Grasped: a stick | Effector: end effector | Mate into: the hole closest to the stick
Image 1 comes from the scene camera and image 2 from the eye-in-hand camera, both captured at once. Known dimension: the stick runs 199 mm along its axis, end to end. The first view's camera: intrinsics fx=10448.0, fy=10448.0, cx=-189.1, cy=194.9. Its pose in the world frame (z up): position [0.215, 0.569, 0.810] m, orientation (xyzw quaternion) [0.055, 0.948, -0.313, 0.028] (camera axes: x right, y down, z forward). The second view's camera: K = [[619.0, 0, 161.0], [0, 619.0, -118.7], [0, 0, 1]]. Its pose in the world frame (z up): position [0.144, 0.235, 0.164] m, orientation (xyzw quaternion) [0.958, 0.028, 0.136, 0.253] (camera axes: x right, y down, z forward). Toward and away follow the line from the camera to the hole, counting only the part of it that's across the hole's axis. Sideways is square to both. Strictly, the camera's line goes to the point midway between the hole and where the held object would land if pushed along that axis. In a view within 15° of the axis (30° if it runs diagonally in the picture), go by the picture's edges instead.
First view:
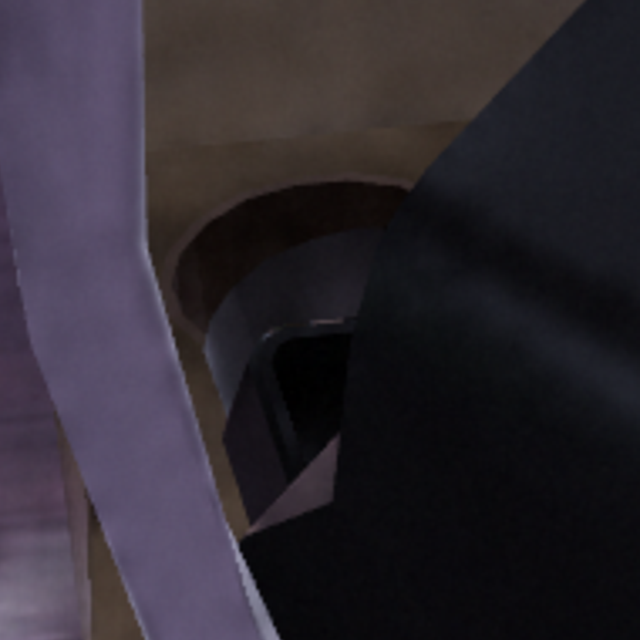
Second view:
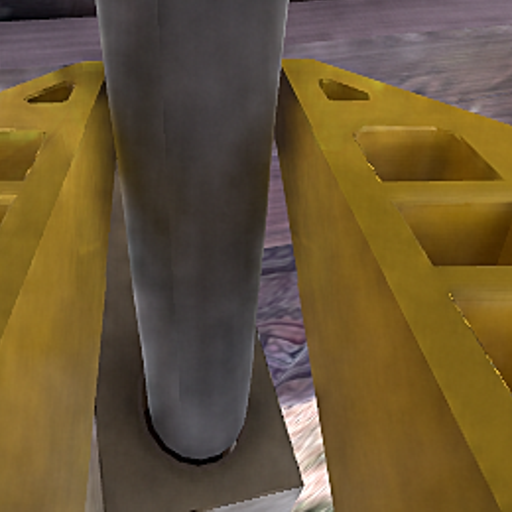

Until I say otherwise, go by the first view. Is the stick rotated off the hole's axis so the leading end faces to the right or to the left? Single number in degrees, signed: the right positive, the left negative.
-10
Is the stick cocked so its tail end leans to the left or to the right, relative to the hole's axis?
right
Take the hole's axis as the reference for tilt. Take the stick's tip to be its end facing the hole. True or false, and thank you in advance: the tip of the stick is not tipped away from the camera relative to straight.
False
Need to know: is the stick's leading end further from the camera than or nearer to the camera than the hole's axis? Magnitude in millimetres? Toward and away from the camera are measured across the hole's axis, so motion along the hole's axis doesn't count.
nearer, 2 mm
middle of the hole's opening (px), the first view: (322, 269)
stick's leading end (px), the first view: (337, 317)
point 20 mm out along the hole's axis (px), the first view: (351, 464)
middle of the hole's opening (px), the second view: (193, 398)
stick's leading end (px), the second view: (197, 394)
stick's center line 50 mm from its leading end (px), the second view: (195, 290)
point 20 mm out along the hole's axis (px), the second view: (207, 355)
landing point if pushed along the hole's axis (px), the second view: (193, 406)
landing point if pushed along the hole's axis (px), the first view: (328, 257)
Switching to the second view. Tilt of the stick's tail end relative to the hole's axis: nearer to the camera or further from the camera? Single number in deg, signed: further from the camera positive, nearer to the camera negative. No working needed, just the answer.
-8
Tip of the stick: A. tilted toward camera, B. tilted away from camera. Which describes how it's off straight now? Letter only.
B
